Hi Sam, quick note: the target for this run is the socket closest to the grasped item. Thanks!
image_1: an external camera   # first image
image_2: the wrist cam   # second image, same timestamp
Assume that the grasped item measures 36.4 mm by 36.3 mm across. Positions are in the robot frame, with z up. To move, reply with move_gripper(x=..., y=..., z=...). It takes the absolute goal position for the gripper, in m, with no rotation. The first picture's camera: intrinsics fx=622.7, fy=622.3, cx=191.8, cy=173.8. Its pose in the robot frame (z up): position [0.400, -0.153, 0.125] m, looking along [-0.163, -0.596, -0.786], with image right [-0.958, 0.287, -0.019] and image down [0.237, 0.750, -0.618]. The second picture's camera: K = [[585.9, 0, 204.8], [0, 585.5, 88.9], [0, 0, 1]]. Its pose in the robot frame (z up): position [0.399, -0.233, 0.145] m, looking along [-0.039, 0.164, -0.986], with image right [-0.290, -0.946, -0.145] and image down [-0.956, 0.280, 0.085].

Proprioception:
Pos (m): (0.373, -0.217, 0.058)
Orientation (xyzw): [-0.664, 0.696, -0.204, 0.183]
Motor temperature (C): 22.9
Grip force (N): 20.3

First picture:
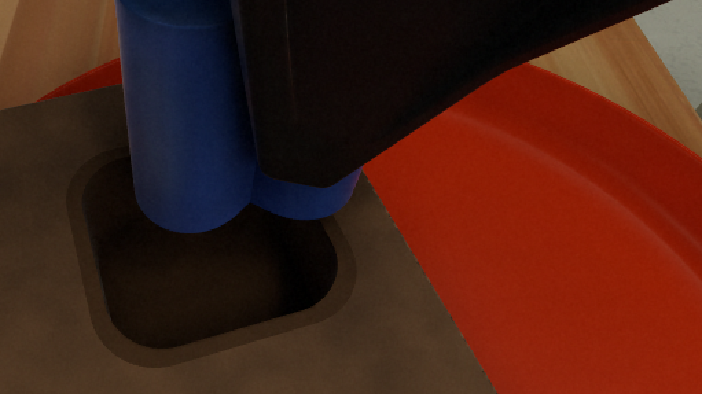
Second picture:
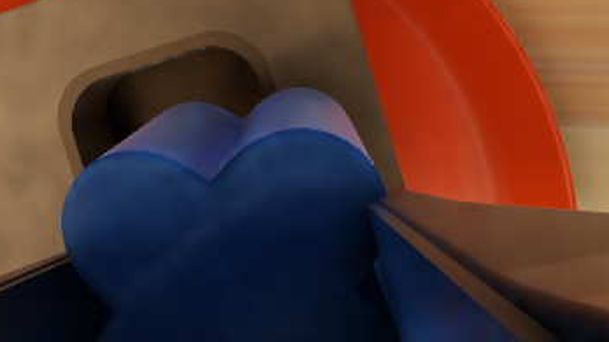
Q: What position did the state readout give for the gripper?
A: (0.373, -0.217, 0.058)
